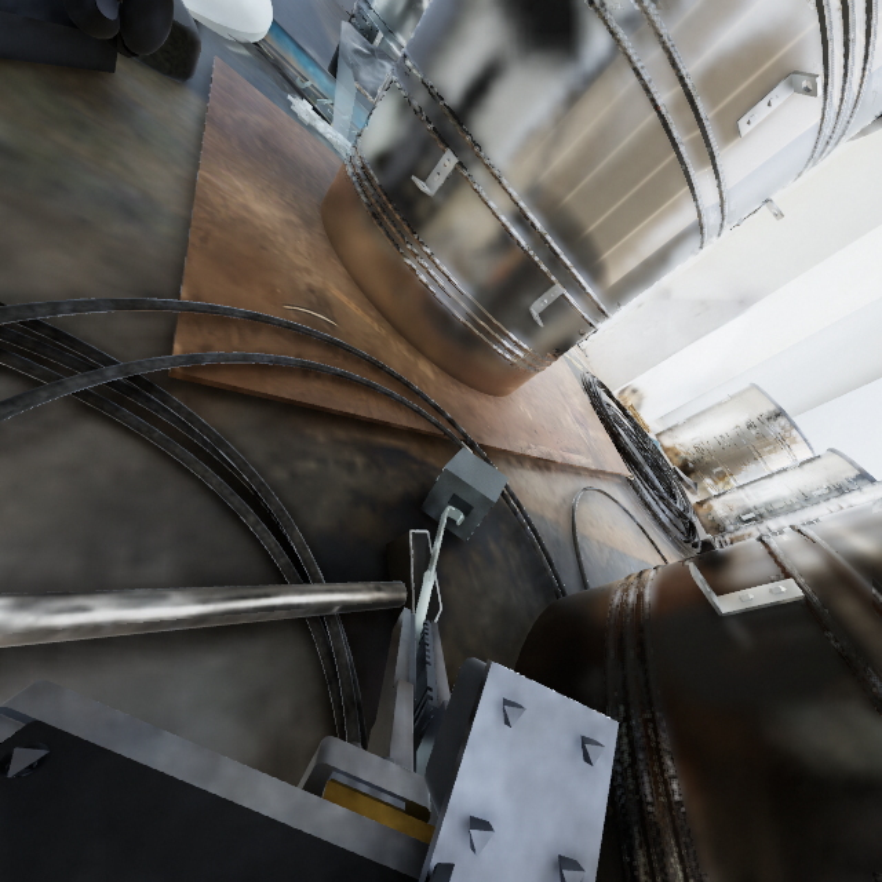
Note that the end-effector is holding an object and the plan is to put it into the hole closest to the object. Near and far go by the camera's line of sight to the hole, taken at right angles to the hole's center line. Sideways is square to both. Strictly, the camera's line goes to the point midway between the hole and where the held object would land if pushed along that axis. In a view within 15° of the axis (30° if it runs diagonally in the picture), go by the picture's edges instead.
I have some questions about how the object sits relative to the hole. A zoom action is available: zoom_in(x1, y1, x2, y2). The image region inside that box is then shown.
zoom_in(360, 470, 500, 610)
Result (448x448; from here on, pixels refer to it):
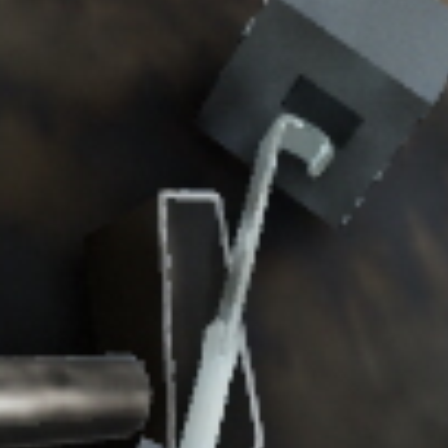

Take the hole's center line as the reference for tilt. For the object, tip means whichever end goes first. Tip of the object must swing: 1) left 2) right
2

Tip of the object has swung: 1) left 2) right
1

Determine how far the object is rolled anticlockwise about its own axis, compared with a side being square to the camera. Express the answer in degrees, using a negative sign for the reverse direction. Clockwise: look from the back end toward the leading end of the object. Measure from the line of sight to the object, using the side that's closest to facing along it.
-18.1
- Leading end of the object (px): [299, 134]
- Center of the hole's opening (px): [321, 112]
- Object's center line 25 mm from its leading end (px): [284, 207]
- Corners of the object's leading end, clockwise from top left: [284, 110], [331, 134], [314, 158], [268, 135]
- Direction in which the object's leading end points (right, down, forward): [0.16, -0.43, 0.89]
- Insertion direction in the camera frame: [0.41, -0.35, 0.84]
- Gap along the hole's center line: 13.2 mm
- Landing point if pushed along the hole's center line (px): [320, 105]
